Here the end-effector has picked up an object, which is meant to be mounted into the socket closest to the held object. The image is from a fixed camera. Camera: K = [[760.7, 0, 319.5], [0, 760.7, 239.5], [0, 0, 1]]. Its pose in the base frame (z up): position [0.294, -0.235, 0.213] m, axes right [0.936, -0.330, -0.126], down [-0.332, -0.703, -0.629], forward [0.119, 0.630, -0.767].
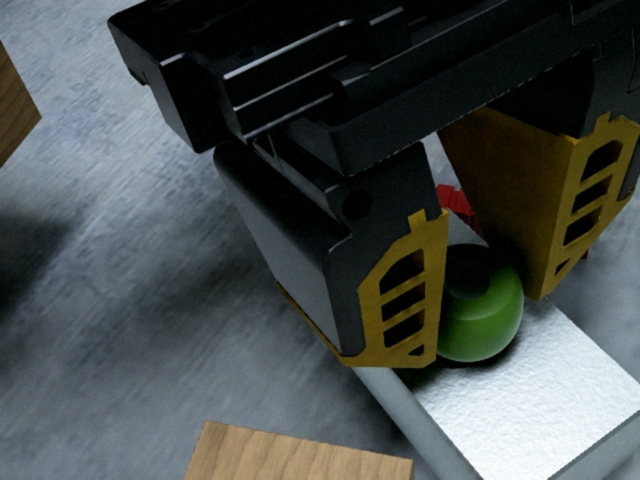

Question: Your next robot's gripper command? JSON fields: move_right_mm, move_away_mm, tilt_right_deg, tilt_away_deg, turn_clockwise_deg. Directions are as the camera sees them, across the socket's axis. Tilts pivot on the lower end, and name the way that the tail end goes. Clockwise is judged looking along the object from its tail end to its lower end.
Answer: {"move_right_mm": -3.5, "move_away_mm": 4.1, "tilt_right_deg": -1, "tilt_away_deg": 1, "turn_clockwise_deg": 0}
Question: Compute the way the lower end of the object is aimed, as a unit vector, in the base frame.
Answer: [0.00, 0.02, -1.00]
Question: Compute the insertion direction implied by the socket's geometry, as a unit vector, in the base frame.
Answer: [0.00, 0.00, -1.00]
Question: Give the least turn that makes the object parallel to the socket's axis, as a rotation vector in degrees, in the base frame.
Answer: [-1, 0, 0]
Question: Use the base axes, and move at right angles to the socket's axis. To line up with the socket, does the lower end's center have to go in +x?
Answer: no
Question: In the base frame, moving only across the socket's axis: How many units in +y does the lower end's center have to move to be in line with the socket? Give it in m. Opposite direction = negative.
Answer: 0.005
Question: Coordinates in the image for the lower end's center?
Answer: [464, 322]
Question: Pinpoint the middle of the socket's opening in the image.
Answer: [451, 318]
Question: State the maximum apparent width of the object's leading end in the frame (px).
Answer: 96 px
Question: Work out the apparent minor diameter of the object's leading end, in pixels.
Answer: 80 px
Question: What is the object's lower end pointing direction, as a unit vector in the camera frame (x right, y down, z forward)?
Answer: [0.12, 0.61, 0.78]
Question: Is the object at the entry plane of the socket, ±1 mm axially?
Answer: no
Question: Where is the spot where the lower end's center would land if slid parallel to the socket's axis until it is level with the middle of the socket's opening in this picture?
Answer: [464, 331]
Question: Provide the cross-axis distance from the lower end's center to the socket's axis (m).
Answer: 0.005 m
